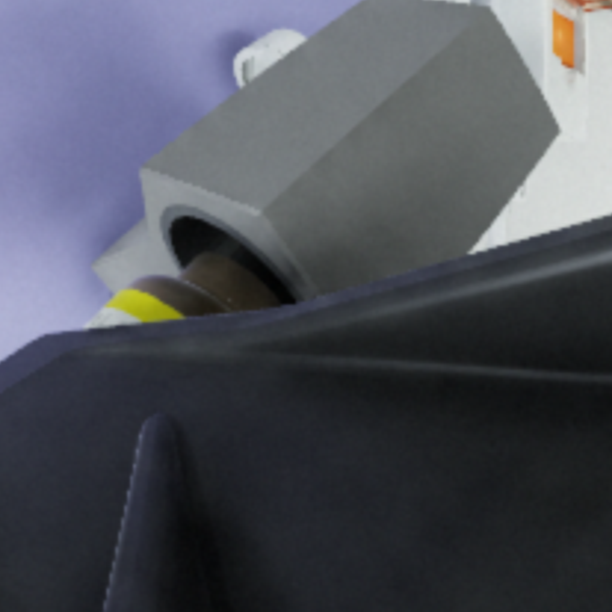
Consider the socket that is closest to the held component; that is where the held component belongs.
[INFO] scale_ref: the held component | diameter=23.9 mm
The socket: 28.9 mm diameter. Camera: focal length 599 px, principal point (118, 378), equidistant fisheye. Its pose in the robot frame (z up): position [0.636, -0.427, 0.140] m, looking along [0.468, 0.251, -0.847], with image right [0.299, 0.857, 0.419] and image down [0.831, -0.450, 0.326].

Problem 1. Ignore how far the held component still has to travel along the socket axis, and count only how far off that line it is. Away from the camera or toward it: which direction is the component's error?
Toward the camera.
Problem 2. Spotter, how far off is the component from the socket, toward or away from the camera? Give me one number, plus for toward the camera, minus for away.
+6.4 mm
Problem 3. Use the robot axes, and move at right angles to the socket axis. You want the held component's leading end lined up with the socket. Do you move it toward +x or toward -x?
+x
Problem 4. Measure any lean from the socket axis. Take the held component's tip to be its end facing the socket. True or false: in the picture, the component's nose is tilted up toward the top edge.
True
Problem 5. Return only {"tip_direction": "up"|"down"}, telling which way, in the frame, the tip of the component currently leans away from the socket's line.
{"tip_direction": "up"}
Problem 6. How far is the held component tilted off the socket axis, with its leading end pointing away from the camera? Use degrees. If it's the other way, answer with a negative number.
+4
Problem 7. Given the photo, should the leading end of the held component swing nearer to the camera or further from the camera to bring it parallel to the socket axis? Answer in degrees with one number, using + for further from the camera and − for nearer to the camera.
-4
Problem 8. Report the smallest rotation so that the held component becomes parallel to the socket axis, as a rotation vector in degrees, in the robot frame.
[5, 2, -1]
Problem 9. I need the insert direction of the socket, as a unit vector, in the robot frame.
[-0.30, 0.95, 0.00]
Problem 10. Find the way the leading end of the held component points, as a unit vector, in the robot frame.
[-0.32, 0.94, -0.09]
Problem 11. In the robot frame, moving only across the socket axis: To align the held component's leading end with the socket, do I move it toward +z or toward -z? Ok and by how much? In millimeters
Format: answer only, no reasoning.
5.4 mm -z
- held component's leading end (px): (241, 298)
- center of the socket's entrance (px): (241, 297)
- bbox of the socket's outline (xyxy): [169, 216, 320, 372]
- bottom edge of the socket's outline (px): (310, 372)
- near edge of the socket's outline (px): (270, 269)
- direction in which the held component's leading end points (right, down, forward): [0.67, -0.72, 0.17]
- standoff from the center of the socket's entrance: 2.4 mm
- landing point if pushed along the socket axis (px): (253, 286)
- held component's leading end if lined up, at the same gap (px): (229, 308)
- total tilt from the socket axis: 6°
